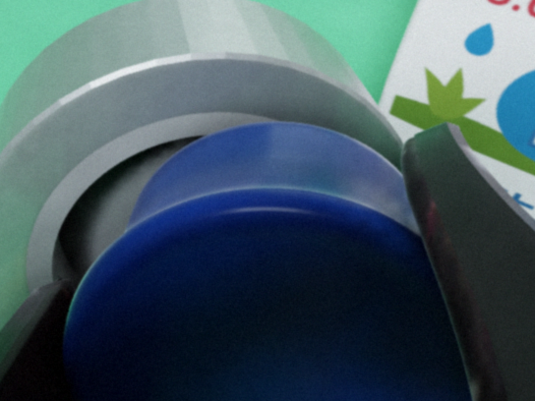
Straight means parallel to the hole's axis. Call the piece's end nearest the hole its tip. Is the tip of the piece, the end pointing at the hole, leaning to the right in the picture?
Yes
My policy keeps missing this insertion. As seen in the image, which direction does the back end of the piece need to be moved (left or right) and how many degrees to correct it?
Right, 13 degrees
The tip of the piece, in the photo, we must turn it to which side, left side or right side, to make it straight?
left
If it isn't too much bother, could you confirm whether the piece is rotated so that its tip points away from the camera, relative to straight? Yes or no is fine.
Yes
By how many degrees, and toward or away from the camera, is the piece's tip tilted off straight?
5 degrees, away from the camera.
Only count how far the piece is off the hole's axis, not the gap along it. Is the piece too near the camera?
Yes
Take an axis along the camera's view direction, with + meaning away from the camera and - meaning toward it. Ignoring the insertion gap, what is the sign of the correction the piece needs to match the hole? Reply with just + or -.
+
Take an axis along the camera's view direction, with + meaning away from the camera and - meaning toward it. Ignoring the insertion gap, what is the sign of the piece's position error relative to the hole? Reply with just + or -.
-
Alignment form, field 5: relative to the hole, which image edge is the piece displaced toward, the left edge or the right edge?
Right edge
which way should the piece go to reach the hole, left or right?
left
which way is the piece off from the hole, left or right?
right
